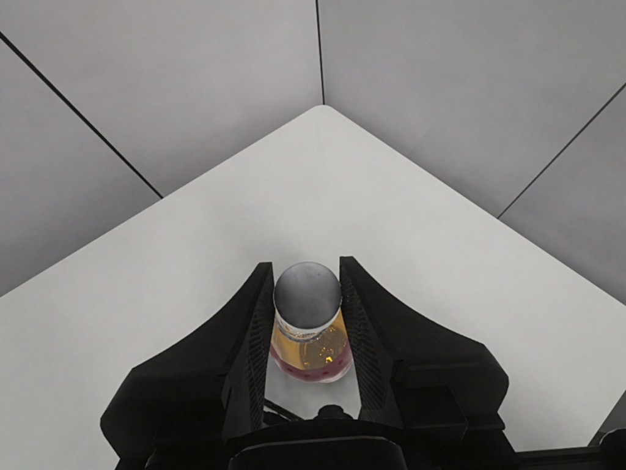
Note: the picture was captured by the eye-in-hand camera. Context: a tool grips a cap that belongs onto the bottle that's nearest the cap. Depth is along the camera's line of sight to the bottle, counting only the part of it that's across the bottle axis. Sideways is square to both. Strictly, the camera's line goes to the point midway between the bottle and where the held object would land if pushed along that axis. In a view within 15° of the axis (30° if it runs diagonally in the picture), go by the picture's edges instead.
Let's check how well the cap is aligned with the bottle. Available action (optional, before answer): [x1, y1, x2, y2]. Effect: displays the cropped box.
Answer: [240, 260, 360, 380]
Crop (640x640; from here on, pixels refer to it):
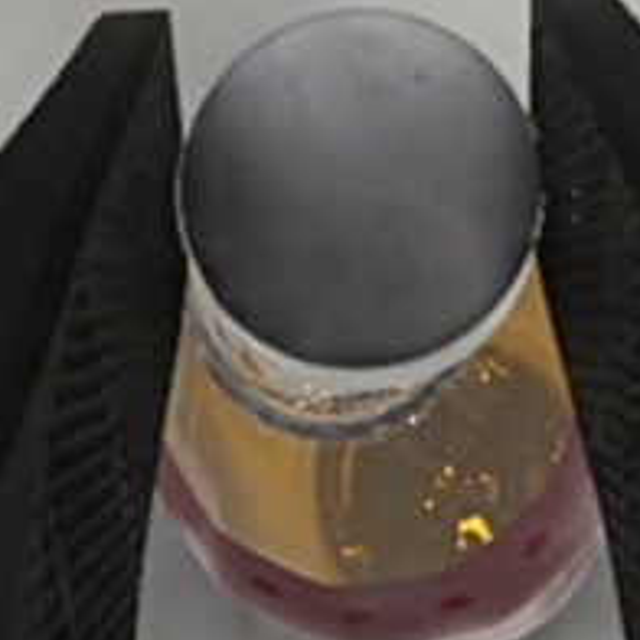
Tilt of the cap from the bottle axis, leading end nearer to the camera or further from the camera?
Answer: further
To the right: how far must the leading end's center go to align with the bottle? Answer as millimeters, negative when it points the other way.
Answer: -5.3
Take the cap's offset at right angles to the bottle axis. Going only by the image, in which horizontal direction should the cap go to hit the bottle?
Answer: Leftward
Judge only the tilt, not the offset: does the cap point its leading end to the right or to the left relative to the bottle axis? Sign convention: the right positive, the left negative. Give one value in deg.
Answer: -3
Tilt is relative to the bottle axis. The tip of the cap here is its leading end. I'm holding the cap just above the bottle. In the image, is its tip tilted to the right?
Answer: No
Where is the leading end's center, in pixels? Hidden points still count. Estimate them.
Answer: [365, 212]
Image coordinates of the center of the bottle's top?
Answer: [314, 242]
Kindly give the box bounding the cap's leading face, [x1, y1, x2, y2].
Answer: [197, 53, 534, 390]
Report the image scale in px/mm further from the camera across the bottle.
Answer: 10.6
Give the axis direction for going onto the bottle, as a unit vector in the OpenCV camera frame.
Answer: [0.10, 0.48, 0.87]
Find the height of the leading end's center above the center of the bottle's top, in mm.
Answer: 5.2
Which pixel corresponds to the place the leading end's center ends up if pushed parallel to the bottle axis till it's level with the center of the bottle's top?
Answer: [372, 227]
